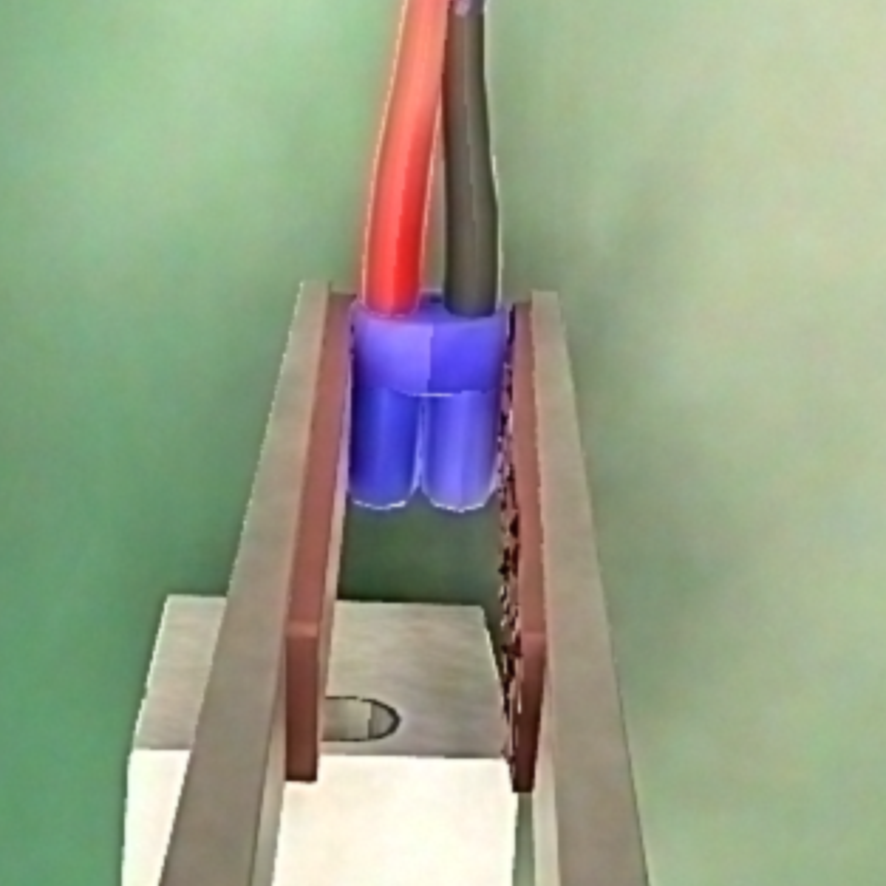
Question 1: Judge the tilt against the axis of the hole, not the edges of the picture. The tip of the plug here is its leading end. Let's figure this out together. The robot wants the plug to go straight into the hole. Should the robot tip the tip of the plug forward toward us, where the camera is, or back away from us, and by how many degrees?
Forward toward us, 16 degrees.
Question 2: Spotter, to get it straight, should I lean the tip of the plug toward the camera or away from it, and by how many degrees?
Toward the camera, 16°
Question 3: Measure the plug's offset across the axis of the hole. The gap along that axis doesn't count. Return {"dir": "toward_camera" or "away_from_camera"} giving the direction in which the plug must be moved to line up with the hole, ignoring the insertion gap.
{"dir": "toward_camera"}
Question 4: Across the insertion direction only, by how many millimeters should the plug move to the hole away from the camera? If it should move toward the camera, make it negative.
-8.1 mm
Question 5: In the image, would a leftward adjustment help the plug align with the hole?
Yes
